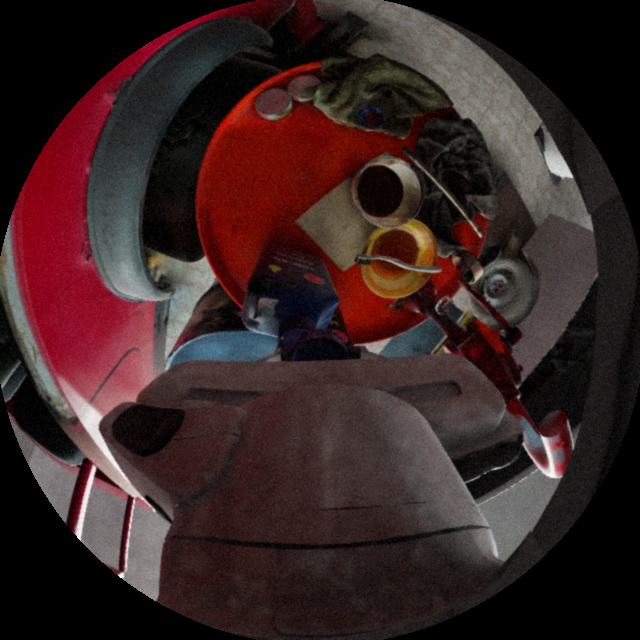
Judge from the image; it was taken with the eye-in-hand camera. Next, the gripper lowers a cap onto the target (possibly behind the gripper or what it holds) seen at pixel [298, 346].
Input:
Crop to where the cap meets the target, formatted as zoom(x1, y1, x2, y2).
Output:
zoom(260, 270, 410, 420)
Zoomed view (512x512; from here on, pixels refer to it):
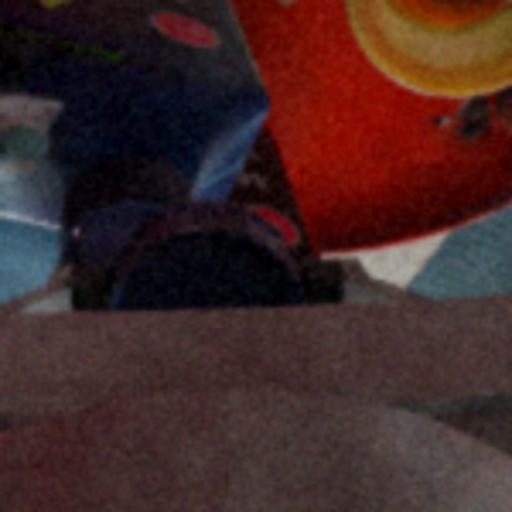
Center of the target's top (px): [132, 262]
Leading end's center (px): [207, 291]
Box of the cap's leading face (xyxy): [113, 199, 301, 377]
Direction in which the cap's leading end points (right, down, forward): [-0.01, -0.16, 0.99]
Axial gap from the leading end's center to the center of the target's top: 21.8 mm
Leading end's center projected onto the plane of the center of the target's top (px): [198, 238]
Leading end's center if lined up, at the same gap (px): [136, 316]
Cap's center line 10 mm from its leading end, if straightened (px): [212, 319]
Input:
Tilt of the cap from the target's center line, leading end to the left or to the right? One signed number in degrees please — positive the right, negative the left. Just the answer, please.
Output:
4
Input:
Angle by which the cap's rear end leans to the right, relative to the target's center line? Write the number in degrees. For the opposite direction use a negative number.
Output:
-4
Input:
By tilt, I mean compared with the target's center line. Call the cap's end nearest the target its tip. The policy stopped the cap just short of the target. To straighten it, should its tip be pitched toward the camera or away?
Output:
Its tip should be pitched toward the camera.
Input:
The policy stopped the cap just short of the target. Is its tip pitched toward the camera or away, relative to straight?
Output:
Its tip is pitched away from the camera.
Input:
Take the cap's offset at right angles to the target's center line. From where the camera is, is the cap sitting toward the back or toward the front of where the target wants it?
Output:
front
